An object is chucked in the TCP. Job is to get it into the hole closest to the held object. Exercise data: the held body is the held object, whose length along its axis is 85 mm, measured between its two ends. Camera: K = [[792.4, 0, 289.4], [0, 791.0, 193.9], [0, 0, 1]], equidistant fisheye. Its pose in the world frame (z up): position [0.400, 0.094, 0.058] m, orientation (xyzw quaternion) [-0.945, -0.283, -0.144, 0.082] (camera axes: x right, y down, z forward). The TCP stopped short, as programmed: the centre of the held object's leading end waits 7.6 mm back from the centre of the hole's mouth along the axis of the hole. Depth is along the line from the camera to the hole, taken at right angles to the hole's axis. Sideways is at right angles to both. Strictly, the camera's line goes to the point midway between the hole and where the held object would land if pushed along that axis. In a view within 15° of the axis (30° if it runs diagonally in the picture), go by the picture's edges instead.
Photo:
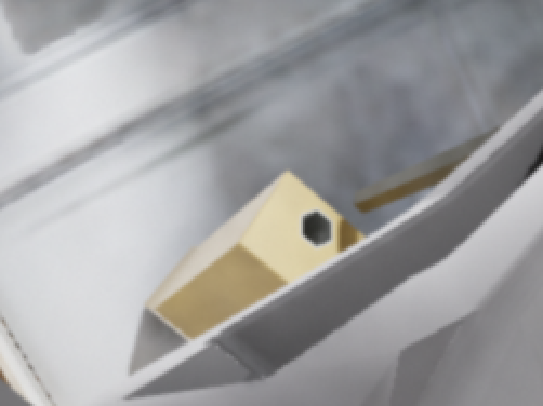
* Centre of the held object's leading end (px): (364, 200)
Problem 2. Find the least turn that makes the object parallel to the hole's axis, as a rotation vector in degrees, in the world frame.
[-15, 1, 0]
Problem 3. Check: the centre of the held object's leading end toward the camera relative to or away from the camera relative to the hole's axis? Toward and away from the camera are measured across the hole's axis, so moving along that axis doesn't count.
Away
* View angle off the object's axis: 30°
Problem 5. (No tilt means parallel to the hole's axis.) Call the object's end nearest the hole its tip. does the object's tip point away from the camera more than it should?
yes
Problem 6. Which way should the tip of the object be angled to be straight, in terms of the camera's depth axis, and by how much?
Toward the camera, 14°
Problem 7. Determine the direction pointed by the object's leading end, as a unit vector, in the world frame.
[0.02, -0.15, -0.99]
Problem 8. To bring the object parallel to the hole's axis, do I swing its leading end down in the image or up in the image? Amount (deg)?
6° down
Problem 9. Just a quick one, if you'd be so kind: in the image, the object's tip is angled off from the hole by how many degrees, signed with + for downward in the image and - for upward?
-6°
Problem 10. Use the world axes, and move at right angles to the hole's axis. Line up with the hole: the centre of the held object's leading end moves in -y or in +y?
-y
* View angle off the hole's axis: 40°
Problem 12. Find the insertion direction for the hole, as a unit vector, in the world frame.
[0.00, -0.40, -0.91]
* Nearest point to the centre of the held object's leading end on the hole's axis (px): (337, 214)
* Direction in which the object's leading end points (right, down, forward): [-0.38, 0.21, 0.90]
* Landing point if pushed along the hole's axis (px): (343, 215)
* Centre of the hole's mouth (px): (316, 228)
